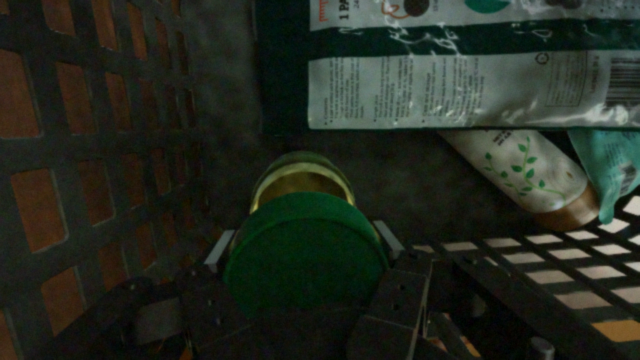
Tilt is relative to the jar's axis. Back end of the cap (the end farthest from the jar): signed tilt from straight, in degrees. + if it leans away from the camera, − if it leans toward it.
4°
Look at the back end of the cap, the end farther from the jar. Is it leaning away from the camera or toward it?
Away
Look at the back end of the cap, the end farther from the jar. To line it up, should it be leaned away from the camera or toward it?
Toward it
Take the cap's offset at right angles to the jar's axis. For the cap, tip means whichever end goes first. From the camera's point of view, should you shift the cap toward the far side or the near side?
The near side
